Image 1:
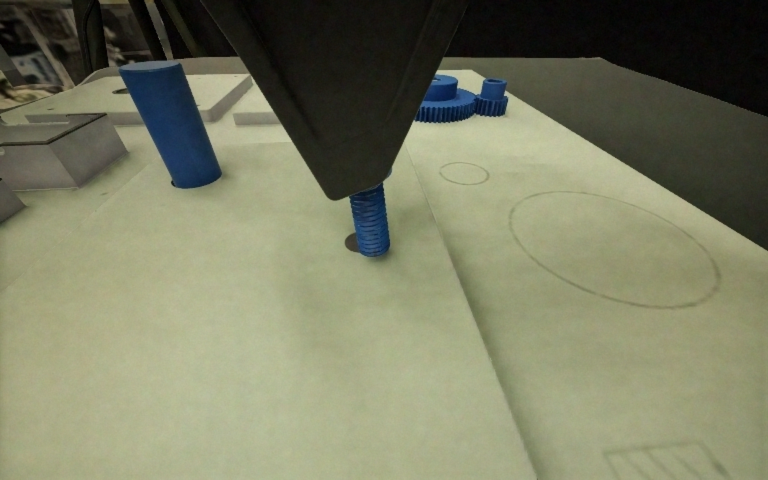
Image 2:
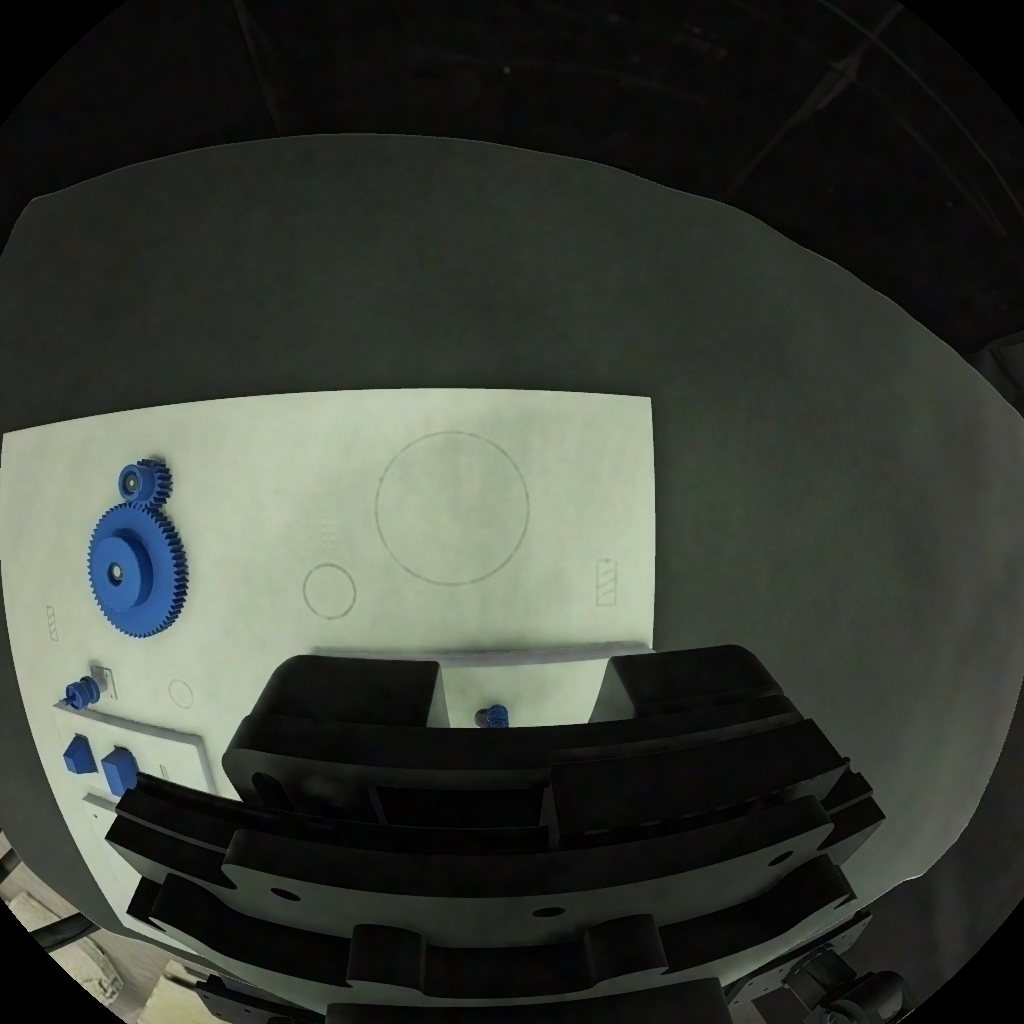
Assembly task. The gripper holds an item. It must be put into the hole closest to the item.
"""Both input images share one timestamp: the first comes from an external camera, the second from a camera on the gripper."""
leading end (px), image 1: (374, 247)
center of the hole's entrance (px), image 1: (361, 241)
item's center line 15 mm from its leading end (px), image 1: (366, 195)
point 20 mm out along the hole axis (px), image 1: (357, 175)
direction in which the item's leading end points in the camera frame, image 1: [0.11, 0.81, 0.57]
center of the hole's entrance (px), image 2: (485, 718)
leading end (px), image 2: (497, 712)
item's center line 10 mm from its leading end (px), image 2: (497, 725)
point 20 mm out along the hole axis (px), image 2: (489, 742)
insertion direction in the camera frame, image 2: [-0.13, 0.01, 0.99]
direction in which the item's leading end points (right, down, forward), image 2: [-0.05, -0.09, 0.99]
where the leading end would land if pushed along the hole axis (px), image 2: (496, 710)
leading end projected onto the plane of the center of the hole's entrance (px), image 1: (374, 251)

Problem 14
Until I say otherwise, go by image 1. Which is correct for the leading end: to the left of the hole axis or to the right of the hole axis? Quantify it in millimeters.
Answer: right, 3 mm

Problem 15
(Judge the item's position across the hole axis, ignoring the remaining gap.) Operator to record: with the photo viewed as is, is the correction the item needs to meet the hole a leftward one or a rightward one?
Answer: Leftward

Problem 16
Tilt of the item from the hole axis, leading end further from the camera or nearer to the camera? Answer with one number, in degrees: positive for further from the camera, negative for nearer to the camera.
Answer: -4

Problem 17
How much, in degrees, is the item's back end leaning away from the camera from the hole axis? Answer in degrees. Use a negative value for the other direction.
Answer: 4

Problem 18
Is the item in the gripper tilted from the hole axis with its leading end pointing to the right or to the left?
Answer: right

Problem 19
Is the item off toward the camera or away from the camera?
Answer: toward the camera

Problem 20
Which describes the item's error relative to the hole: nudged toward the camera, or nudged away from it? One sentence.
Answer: It's nudged toward the camera.
